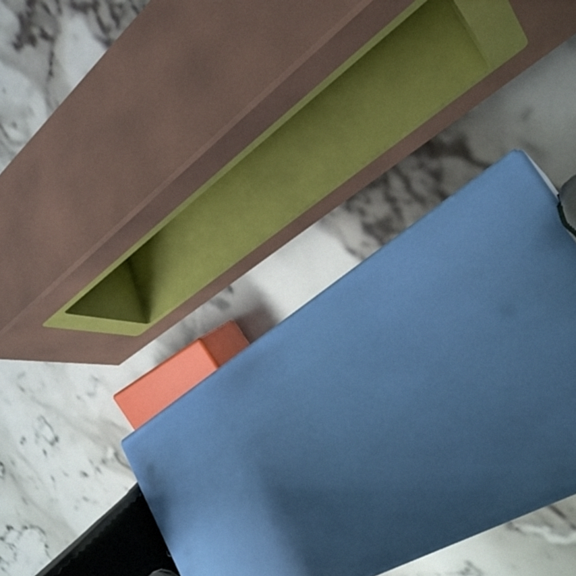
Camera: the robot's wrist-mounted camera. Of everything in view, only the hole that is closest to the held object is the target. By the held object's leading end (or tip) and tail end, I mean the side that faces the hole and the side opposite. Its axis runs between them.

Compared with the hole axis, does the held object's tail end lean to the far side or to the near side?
far side
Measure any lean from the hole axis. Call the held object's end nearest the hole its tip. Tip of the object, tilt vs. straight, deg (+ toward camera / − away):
6.5°
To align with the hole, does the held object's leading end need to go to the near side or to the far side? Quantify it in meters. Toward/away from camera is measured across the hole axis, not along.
near side, 0.0020 m
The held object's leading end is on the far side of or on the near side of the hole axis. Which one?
far side
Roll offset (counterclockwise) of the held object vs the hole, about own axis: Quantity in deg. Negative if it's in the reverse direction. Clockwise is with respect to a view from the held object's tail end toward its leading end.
+1.2
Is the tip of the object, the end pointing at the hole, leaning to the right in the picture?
No
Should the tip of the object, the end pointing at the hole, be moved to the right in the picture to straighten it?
Yes
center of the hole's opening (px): (254, 202)
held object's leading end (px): (305, 322)
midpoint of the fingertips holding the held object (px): (355, 385)
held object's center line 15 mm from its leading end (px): (367, 432)
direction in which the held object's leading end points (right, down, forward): [-0.47, -0.86, 0.20]
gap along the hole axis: 0.0168 m
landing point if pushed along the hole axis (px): (260, 209)
